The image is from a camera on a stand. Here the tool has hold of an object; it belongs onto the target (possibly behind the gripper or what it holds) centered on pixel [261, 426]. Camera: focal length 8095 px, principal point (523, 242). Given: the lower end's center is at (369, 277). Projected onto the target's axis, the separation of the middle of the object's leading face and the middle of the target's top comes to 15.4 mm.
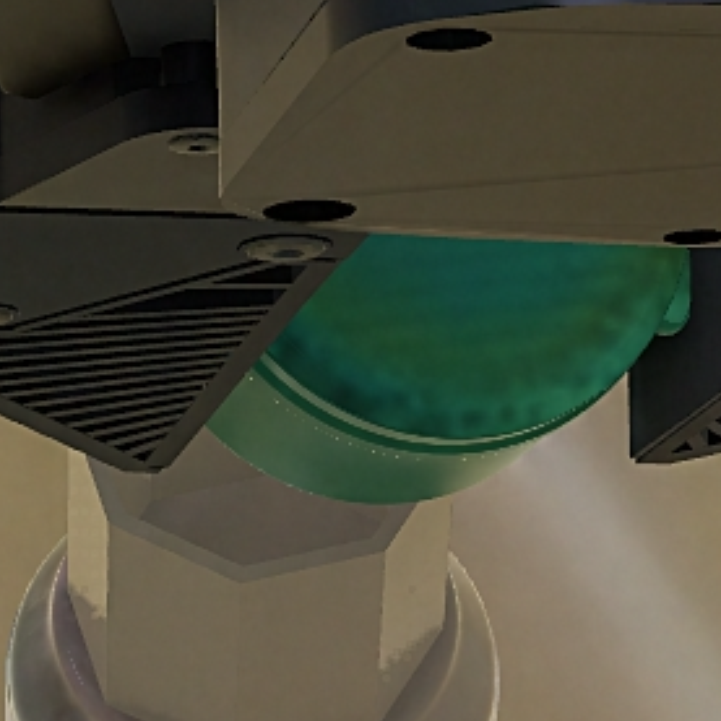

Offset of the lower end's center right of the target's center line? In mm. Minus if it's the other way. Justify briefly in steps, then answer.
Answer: Lower end at (369, 277), target at (261, 426)
Gap along the axis ≈ 15.4 mm
Pushed straight on, it lands at (362, 408)
Its miss has a component of 100.0 px right
Scale that way ≈ 13.85 px/mm
Offset = 100.0 / 13.85 = 7.2 mm
Final answer: 7.2
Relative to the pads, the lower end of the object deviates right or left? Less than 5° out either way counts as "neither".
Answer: neither
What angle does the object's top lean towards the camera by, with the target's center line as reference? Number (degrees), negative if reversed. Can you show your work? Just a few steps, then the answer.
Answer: Lower end at (369, 277)
10 mm back along its center line: (400, 245)
If it were straight, that would be at (374, 189)
The difference has a component of 45.3 px towards the camera
At about 11.23 px/mm, that's 45.3 / 11.23 = 4.0 mm
Its top leans asin(4.0 / 10) = 24° that way, so its lower end points away from the camera
Final answer: 24
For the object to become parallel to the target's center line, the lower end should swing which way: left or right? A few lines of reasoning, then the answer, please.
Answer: Lower end at (369, 277)
10 mm back along its center line: (400, 245)
If it were straight, that would be at (374, 189)
The difference has a component of 28.1 px right
At about 14.34 px/mm, that's 28.1 / 14.34 = 2.0 mm
Its top leans asin(2.0 / 10) = 12° that way, so its lower end points left
Final answer: Right
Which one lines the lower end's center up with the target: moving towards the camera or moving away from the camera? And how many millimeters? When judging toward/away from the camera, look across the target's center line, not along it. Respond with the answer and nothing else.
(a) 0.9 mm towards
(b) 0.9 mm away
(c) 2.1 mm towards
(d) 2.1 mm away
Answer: c
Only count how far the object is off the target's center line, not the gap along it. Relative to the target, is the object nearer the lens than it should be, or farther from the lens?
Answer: Farther
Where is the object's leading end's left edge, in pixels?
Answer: (138, 255)
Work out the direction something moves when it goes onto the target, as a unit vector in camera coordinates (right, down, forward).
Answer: [-0.05, 0.62, 0.78]
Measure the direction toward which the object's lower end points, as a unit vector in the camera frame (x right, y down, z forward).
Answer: [-0.23, 0.23, 0.95]
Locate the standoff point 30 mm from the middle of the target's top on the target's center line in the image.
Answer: (271, 166)
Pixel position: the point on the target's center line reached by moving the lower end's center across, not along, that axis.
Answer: (266, 295)
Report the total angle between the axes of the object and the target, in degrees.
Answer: 27
